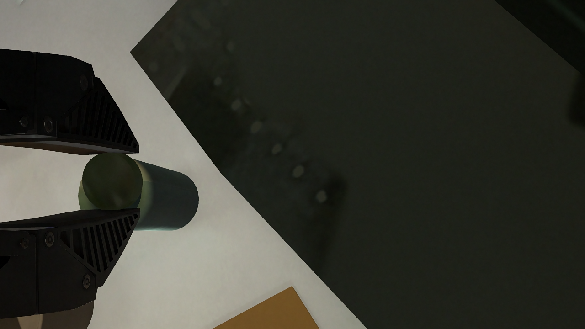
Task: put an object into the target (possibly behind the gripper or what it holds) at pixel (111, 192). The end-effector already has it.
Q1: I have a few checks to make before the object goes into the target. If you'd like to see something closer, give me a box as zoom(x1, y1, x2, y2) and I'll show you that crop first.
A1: zoom(30, 30, 260, 260)
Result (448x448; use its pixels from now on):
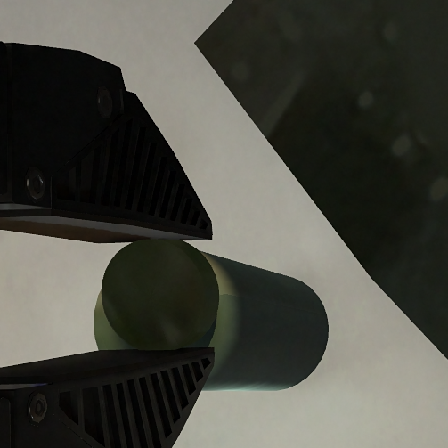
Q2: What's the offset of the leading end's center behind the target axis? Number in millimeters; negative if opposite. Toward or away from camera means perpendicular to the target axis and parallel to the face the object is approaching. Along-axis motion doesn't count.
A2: -14.5
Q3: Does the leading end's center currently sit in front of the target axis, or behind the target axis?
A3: In front
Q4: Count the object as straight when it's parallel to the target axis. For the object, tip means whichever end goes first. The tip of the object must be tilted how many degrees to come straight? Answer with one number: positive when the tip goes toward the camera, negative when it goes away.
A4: +2°
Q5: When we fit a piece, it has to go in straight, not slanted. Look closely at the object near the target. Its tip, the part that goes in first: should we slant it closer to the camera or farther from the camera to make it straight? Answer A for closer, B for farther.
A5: A
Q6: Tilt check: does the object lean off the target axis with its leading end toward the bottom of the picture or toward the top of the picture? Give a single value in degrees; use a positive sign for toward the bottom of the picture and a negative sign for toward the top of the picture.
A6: -13
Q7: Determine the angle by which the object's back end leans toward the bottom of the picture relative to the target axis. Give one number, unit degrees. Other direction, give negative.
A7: 13
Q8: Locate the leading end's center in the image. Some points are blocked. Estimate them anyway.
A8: (168, 293)
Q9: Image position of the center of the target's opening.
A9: (158, 316)
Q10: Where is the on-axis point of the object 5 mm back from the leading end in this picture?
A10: (156, 295)
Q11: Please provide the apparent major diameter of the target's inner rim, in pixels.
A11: 130
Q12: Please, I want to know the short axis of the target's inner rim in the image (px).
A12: 114
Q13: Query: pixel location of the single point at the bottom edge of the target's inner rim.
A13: (144, 380)
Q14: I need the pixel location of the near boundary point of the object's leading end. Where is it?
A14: (220, 300)
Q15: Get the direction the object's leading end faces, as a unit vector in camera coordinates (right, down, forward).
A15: [0.19, -0.09, 0.98]
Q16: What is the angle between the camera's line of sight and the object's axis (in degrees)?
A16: 33
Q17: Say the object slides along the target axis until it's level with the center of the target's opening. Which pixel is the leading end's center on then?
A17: (213, 301)
